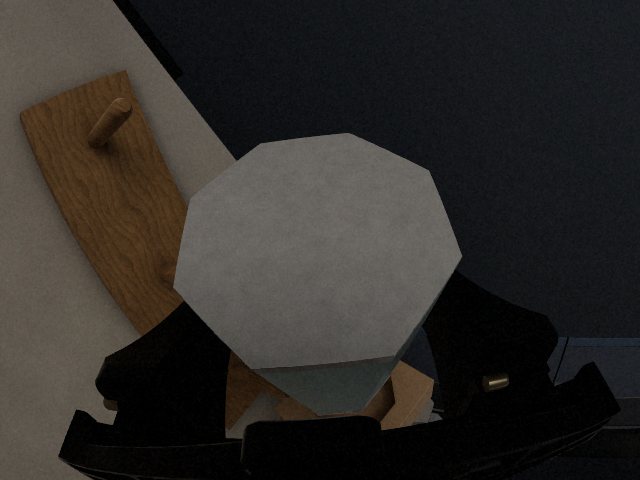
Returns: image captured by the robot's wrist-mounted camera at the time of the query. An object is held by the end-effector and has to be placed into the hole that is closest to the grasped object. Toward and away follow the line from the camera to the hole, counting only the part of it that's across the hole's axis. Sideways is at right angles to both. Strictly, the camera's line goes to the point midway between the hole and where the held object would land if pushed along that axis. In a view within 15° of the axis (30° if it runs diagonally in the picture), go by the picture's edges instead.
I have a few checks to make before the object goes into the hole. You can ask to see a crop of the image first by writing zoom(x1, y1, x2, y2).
zoom(100, 100, 480, 480)
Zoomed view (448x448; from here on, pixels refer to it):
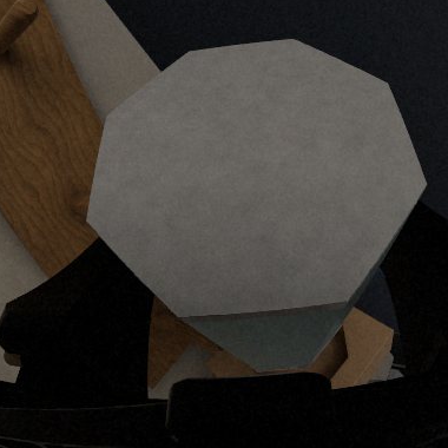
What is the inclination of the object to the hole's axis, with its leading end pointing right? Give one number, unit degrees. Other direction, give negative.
-4.0
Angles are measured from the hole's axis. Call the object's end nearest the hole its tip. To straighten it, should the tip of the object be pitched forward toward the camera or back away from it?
The tip should be pitched forward toward the camera.
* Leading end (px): (277, 311)
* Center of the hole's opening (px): (298, 347)
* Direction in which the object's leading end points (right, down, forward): [0.08, 0.56, 0.82]
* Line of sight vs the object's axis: 12.2 degrees
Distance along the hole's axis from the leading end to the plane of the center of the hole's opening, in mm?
Can't tell exactly from this far: roughly 74 to 108 mm. A closer look would settle it.
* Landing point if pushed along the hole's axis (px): (298, 347)
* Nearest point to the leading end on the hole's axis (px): (277, 311)
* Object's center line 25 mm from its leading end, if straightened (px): (268, 296)
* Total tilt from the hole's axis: 15.3 degrees
